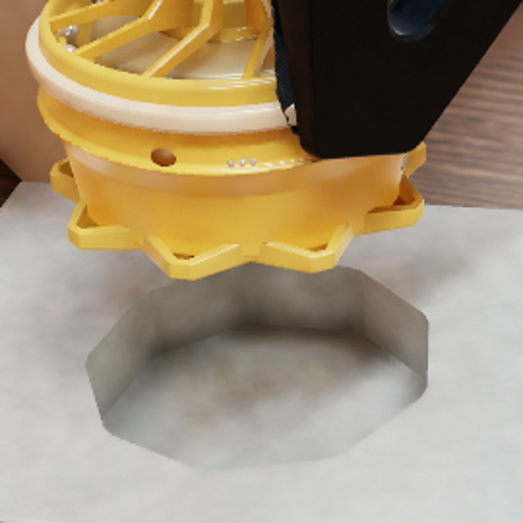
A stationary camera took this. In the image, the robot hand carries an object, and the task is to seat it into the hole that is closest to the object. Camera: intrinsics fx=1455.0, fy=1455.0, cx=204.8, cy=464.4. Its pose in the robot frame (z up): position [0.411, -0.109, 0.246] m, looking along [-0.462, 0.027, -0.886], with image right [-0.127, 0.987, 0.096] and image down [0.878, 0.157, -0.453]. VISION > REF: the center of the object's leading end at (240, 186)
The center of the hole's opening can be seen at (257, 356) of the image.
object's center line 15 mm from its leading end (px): (235, 81)
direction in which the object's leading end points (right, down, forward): [0.06, 0.77, 0.63]
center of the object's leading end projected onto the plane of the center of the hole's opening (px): (260, 357)
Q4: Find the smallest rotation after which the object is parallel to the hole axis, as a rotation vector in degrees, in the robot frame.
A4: [3, 2, 2]
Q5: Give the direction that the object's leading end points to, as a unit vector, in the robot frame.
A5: [0.38, 0.19, -0.90]
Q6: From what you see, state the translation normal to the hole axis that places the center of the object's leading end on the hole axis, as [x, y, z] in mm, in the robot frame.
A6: [-0.2, -0.3, -0.2]
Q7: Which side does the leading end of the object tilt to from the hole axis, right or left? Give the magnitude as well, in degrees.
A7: 4 degrees left
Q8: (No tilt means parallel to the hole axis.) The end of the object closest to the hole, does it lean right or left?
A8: It leans left.
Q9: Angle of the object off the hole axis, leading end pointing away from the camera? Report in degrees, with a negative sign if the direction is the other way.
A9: -1
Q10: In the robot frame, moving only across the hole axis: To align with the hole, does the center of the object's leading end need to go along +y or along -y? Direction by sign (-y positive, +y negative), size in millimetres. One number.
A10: 0.3
